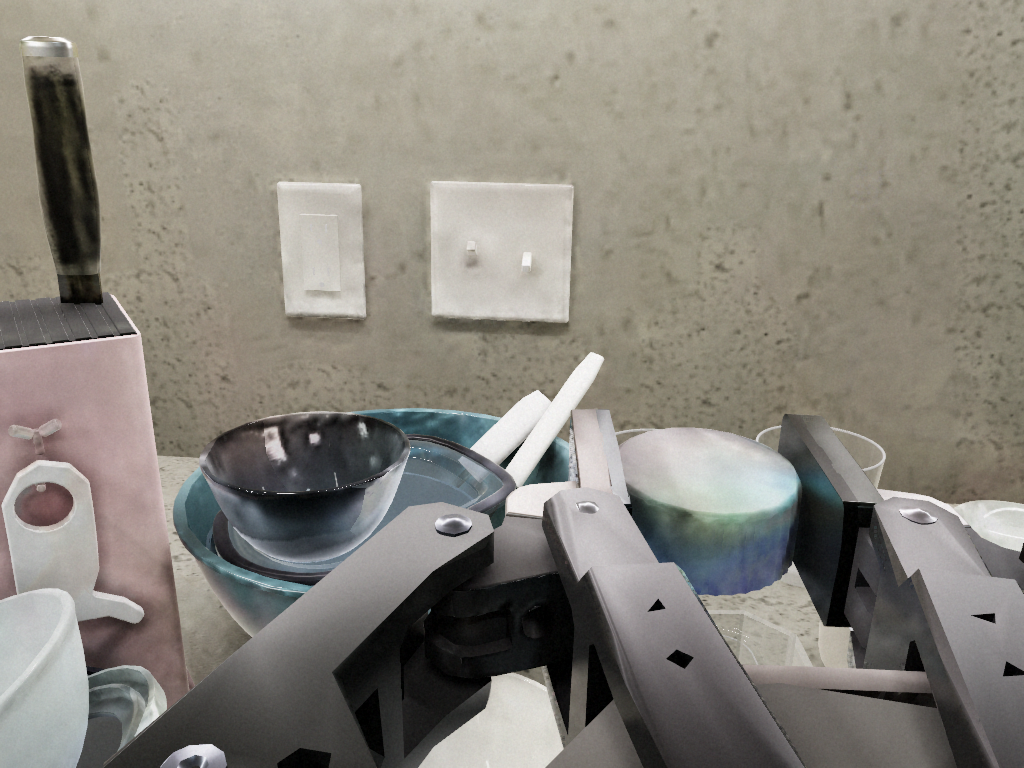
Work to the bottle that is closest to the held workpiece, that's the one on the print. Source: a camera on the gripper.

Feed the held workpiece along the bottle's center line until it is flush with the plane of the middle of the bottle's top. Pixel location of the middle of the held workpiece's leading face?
[688, 627]
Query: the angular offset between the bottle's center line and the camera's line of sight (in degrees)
56°
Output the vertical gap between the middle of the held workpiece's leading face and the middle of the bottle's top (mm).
18.6 mm
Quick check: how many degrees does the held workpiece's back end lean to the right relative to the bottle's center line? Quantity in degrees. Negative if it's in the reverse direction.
+1
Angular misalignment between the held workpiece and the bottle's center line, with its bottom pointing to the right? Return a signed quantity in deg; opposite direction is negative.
-1
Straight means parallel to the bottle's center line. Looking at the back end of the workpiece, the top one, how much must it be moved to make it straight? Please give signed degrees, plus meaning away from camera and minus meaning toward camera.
+4°
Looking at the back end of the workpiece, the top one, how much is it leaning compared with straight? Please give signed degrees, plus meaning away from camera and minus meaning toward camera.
-4°
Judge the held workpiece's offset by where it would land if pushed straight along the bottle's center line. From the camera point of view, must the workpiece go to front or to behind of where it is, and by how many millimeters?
To front, 5.0 mm
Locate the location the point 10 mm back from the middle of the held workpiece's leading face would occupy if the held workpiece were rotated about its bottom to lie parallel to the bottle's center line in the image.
[701, 490]
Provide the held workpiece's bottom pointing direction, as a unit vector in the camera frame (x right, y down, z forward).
[-0.03, 0.92, 0.40]
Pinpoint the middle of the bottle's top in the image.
[733, 651]
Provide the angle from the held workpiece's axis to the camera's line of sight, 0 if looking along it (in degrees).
58°
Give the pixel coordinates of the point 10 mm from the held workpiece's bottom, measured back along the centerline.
[702, 492]
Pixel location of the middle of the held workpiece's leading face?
[696, 540]
